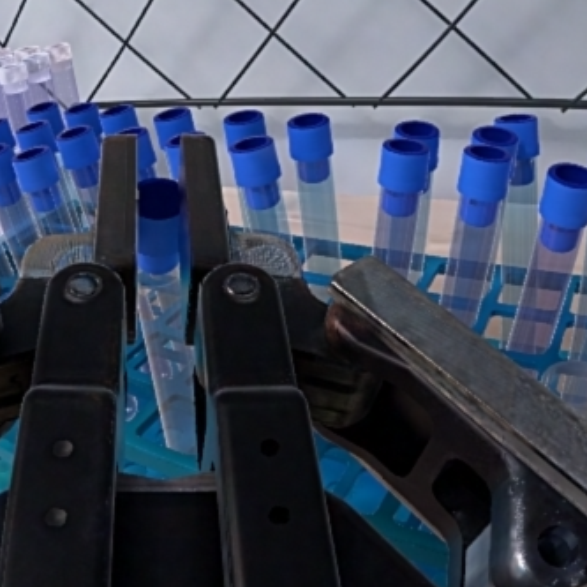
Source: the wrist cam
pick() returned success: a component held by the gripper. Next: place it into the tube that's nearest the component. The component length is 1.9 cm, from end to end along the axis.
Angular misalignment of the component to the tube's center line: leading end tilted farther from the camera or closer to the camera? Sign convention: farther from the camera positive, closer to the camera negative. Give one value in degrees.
+20
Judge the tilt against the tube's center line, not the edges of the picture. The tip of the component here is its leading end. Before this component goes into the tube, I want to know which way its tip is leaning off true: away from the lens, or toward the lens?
Away from the lens
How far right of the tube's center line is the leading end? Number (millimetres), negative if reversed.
+0.5
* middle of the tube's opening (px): [157, 275]
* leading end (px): [157, 260]
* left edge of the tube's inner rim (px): [136, 279]
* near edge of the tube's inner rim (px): [159, 286]
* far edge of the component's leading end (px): [155, 244]
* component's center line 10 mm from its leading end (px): [157, 228]
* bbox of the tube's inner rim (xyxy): [136, 264, 179, 286]
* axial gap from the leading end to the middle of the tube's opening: 3.9 mm
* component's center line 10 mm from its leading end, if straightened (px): [149, 220]
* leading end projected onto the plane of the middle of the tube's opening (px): [160, 275]
